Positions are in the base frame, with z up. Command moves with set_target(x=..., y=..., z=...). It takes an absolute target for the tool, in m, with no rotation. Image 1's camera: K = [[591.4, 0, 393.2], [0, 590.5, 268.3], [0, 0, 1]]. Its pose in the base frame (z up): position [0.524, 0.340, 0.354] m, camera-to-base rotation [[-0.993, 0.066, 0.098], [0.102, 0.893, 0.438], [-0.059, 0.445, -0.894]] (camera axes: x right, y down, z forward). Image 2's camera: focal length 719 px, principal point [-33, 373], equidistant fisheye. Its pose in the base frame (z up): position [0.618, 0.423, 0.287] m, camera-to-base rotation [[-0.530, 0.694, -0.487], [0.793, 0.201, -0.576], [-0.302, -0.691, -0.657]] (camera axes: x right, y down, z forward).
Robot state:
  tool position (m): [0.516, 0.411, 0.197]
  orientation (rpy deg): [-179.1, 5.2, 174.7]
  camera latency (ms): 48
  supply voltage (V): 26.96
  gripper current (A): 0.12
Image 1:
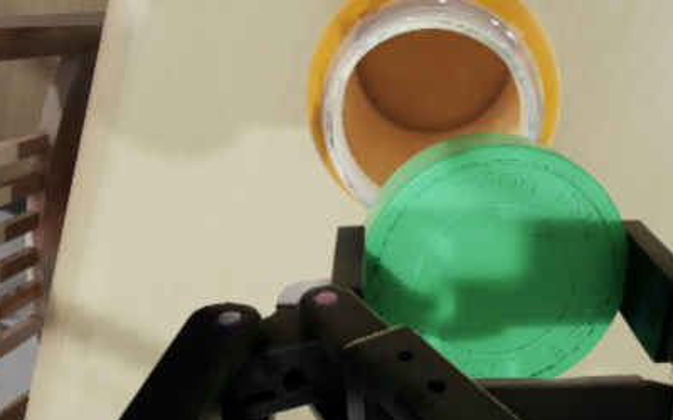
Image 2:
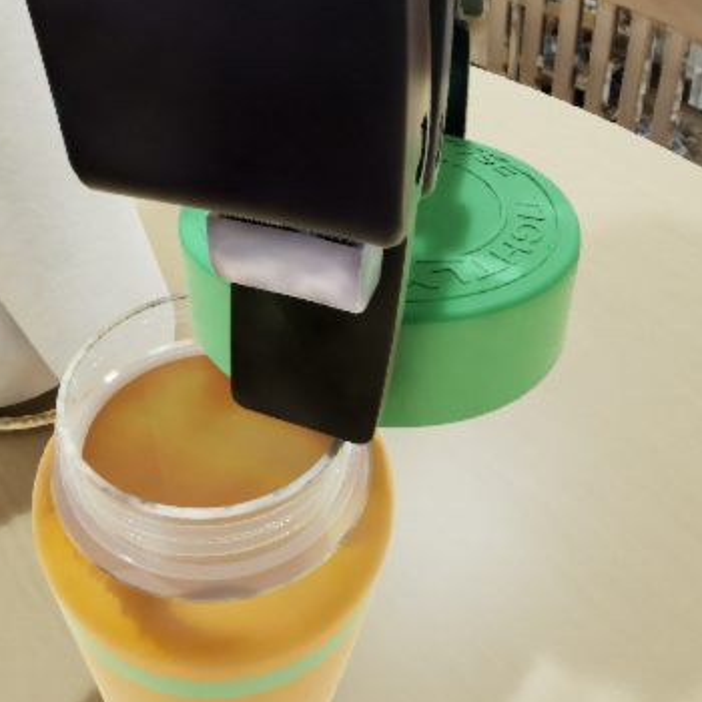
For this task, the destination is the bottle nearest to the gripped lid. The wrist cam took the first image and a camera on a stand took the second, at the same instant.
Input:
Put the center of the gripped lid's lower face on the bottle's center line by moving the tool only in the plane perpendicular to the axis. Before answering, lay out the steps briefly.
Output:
Now at [0.516, 0.411, 0.197]
Move by [0.013, -0.031, 0.000]
x: 0.516 + 0.013 = 0.529
y: 0.411 - 0.031 = 0.380
z: 0.197 + 0.000 = 0.197
=> set_target(x=0.529, y=0.380, z=0.197)

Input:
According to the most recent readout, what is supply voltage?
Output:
26.96 V

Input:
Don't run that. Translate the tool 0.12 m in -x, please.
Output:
set_target(x=0.396, y=0.411, z=0.197)
